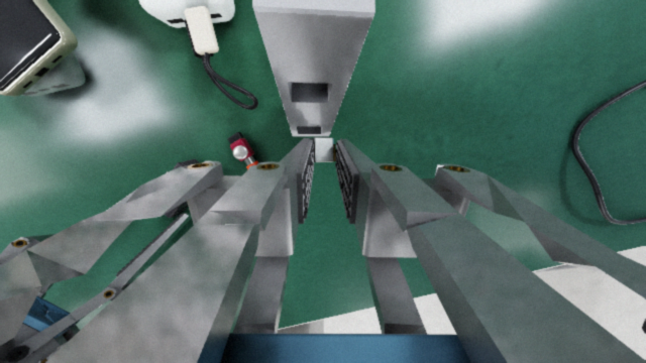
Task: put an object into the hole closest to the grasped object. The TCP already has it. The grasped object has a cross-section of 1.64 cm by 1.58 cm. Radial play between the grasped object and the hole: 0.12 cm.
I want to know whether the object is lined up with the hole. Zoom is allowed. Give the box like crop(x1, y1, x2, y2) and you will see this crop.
crop(260, 60, 370, 170)
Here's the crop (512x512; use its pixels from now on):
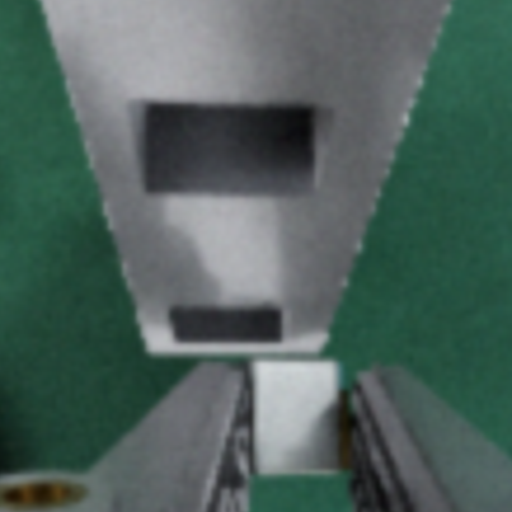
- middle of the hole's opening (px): (229, 326)
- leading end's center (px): (281, 362)
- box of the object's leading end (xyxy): [214, 356, 351, 368]
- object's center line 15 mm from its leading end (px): (284, 459)
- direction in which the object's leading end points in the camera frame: [-0.03, -0.99, -0.13]
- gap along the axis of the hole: 7.4 mm
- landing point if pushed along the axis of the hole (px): (280, 316)

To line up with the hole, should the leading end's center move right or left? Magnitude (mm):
left, 8.1 mm

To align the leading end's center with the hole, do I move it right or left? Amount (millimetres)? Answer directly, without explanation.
left, 8.1 mm

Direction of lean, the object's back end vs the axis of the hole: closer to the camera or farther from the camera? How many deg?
farther, 10°

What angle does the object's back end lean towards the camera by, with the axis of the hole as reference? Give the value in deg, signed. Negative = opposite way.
-10

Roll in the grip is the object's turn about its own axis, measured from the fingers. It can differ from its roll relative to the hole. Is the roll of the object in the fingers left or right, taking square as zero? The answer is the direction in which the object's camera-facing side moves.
right

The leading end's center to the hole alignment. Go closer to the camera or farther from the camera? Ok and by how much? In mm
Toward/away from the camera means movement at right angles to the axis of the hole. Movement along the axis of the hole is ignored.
Unclear from this view: somewhere between 4.0 mm closer and 7.0 mm farther. I'd look again from closer, or from another side.

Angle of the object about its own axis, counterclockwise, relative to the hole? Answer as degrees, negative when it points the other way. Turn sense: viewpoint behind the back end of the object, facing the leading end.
-20
